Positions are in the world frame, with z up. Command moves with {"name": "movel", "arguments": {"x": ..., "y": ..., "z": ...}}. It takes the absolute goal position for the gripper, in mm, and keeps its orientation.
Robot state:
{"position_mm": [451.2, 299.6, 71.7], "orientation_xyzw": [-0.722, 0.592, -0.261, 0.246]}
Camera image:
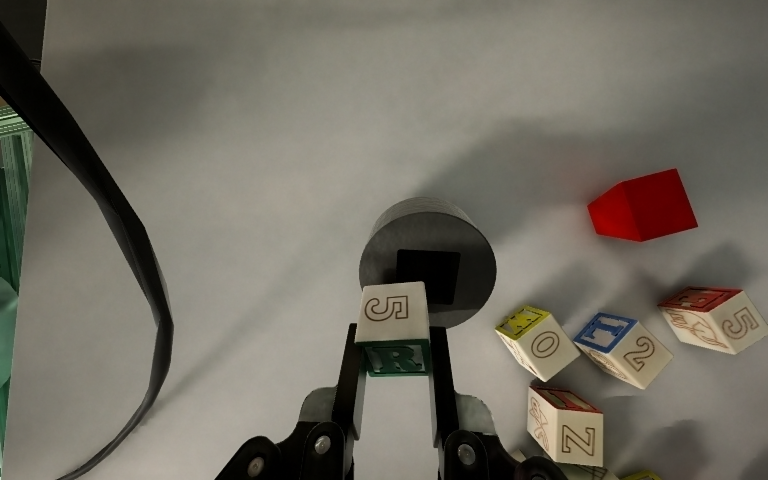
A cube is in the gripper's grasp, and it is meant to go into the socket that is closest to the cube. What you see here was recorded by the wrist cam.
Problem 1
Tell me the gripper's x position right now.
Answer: 451.2 mm

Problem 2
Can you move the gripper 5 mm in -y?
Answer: {"name": "movel", "arguments": {"x": 451.2, "y": 294.6, "z": 71.7}}

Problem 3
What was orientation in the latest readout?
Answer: [-0.722, 0.592, -0.261, 0.246]
